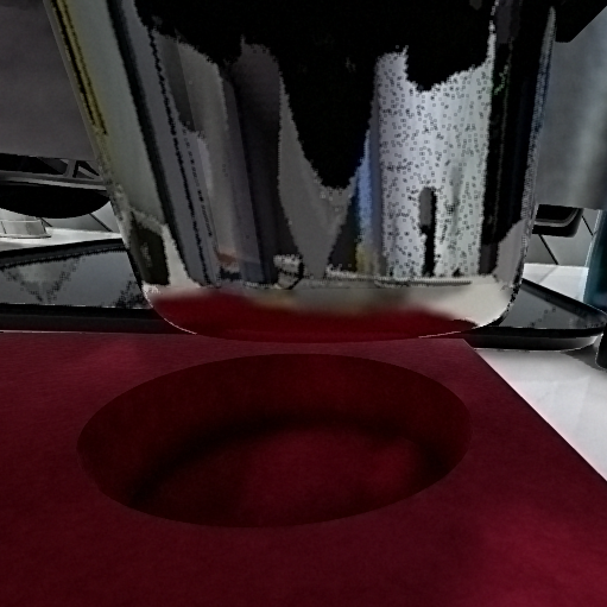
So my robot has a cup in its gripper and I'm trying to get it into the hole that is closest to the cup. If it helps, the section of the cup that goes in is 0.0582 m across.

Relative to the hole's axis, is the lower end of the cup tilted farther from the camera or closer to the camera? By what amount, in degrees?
Closer, 6.6 degrees
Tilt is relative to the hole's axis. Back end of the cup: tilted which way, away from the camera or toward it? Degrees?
Away from the camera, 6.6°
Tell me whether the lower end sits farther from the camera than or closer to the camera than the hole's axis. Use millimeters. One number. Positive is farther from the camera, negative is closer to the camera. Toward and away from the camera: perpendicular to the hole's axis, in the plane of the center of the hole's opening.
2.3
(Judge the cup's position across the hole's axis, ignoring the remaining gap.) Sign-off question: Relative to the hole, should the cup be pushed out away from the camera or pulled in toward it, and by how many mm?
In toward the camera, 2.3 mm
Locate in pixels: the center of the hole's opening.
x=297, y=409
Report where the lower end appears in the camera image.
x=346, y=318
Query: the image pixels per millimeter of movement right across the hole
5.8
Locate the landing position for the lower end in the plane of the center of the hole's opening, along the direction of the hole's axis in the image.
x=348, y=403
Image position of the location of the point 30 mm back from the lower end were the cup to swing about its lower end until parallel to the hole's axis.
x=341, y=86
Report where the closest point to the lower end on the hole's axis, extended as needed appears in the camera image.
x=289, y=321
